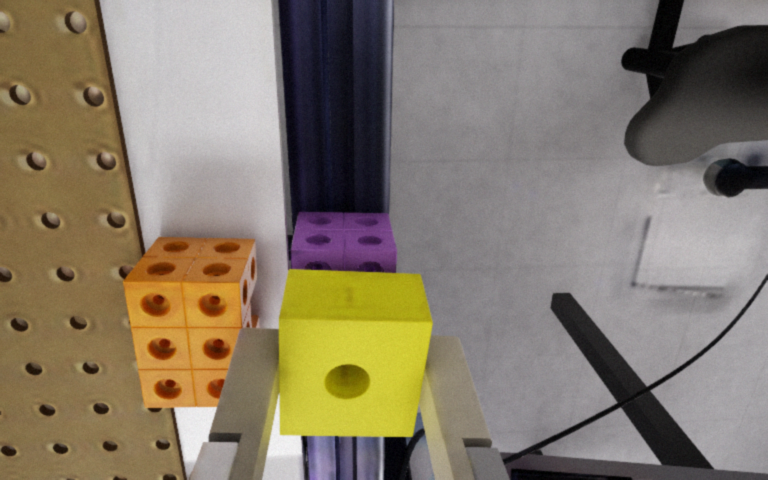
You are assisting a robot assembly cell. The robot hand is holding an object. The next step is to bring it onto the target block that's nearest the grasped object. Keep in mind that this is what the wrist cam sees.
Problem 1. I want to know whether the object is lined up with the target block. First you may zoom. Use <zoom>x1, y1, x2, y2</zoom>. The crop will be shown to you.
<zoom>220, 220, 470, 470</zoom>
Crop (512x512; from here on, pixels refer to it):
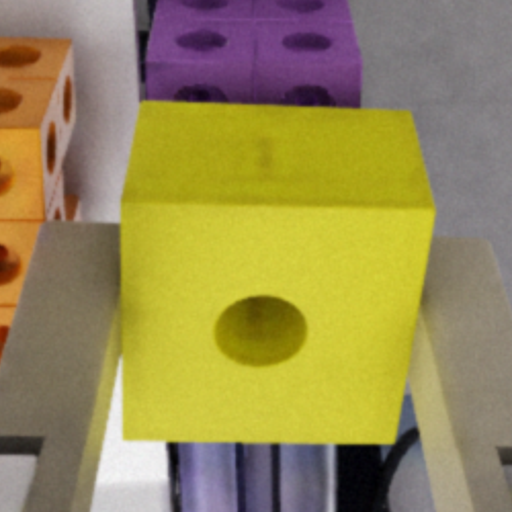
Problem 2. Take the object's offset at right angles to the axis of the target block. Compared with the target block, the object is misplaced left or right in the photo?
Right
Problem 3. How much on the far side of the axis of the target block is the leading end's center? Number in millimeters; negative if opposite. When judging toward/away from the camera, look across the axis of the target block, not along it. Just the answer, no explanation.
0.2
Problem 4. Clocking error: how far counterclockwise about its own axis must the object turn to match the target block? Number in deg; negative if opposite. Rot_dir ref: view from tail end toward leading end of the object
2
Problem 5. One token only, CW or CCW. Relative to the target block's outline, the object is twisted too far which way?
CW
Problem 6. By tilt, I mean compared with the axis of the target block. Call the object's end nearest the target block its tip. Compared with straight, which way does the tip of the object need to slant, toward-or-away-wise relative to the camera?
Away from the camera
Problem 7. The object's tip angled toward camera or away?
toward
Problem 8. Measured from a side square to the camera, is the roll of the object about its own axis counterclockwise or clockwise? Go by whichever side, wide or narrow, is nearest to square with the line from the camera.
Clockwise
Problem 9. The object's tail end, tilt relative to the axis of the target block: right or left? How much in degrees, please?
Left, 1 degree
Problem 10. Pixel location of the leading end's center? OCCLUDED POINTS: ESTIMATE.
(268, 221)
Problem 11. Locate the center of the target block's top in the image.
(252, 196)
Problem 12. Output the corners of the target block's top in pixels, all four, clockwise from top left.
(142, 59), (364, 61), (347, 315), (150, 317)
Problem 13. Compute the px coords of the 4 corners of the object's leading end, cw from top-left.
(139, 98), (411, 109), (380, 327), (139, 322)
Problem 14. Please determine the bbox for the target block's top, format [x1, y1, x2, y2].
[142, 59, 364, 317]
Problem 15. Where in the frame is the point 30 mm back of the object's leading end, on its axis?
(270, 332)
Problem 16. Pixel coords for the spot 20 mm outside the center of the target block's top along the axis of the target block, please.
(253, 256)
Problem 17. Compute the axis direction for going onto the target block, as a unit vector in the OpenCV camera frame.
[-0.08, -0.41, 0.91]
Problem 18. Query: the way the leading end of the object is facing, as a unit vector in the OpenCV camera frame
[-0.07, -0.46, 0.88]
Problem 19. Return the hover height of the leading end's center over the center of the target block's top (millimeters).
8.6 mm
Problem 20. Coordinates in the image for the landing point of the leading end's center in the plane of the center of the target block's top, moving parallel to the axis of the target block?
(267, 196)
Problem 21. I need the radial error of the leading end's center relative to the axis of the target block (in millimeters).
3.1 mm
